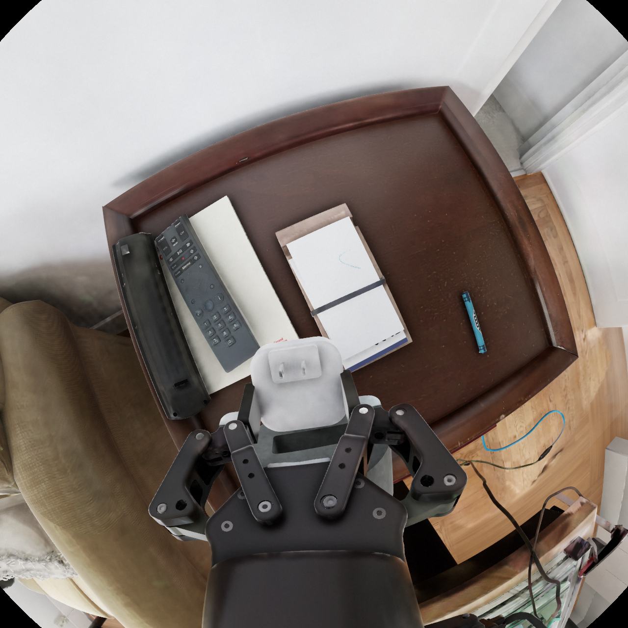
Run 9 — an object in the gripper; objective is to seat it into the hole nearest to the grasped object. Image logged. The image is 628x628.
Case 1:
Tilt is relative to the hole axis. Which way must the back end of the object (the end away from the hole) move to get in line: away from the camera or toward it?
Toward it
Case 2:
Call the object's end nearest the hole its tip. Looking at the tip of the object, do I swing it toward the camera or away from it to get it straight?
Away
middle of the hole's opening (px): (314, 438)
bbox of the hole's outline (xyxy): [271, 421, 360, 454]
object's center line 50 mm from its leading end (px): (294, 356)
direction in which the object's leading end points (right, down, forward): [0.14, 0.98, 0.13]
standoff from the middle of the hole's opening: 13.0 mm
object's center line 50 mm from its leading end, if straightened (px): (291, 358)
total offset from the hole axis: 4.9 mm
